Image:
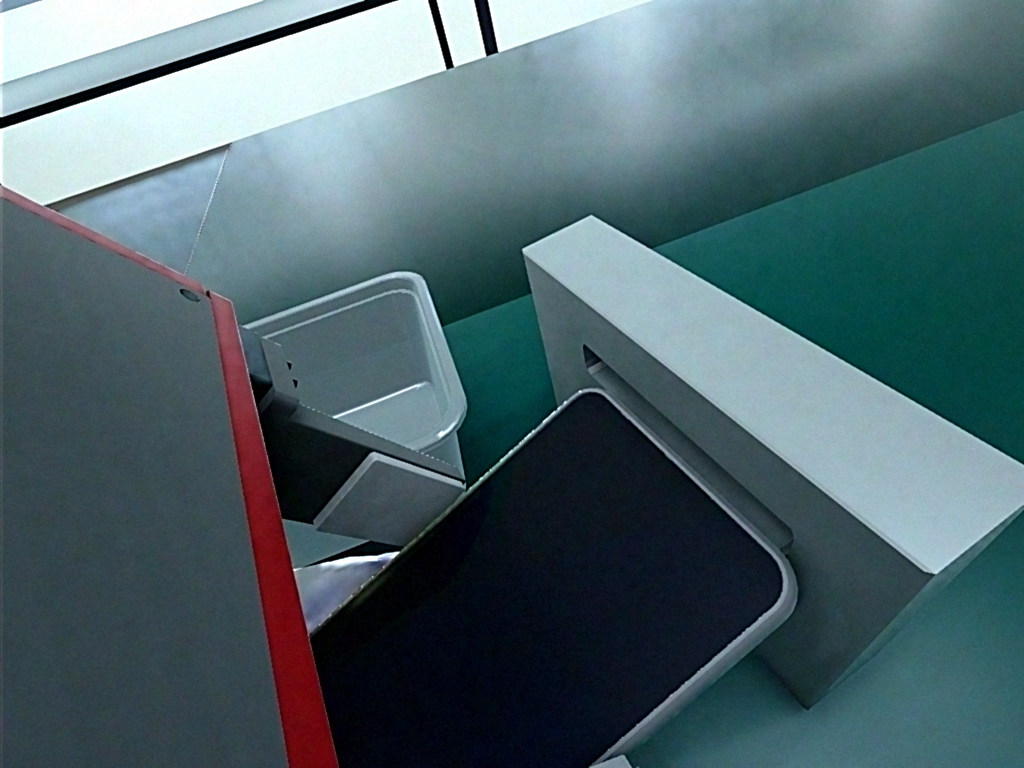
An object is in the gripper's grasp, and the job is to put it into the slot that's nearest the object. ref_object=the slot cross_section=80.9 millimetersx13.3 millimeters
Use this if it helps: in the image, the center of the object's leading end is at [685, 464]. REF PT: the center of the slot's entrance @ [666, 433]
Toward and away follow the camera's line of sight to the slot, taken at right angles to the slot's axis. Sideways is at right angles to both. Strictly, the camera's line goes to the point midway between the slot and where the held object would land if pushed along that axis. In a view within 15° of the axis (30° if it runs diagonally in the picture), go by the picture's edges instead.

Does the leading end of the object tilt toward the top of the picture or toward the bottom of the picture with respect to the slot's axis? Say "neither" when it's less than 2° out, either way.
Up
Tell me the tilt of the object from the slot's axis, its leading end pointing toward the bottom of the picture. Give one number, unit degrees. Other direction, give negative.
-9
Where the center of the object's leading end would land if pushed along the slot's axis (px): [694, 458]
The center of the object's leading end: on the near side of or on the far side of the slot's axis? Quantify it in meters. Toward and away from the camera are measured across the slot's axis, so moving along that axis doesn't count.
Near side, 0.005 m
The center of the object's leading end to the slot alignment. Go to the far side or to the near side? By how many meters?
Far side, 0.005 m
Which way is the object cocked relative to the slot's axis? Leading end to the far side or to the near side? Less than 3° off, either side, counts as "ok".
Near side
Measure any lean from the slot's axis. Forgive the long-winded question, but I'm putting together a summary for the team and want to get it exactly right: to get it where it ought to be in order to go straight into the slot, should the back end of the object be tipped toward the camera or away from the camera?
Toward
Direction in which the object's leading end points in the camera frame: [0.74, -0.67, -0.03]
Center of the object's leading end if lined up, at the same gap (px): [658, 438]
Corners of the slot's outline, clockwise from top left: [581, 341], [796, 533], [785, 560], [586, 370]
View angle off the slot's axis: 67°
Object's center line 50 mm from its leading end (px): [543, 590]
